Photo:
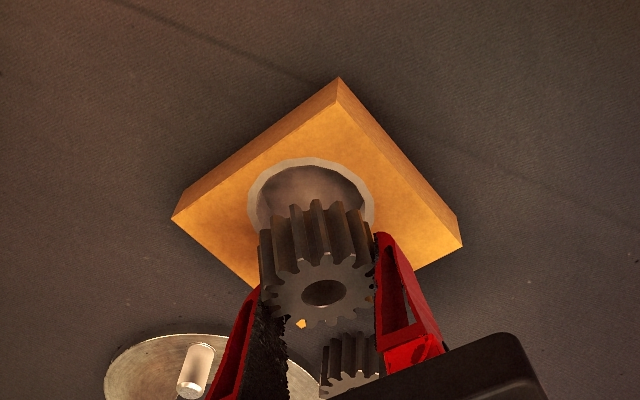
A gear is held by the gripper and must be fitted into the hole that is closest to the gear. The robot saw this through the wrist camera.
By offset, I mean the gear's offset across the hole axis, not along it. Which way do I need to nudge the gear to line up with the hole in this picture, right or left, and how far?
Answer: Left, 2.6 mm

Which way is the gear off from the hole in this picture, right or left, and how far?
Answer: Right, 2.6 mm

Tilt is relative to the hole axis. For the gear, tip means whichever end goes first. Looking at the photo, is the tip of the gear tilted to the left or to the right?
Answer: To the left.

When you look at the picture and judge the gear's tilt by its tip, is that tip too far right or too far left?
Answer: The tip is too far left.

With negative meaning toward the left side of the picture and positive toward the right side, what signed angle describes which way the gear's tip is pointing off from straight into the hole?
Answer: -13°

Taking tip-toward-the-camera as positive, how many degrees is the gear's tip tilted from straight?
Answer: 7 degrees

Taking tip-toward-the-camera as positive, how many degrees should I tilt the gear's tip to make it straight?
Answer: -7 degrees
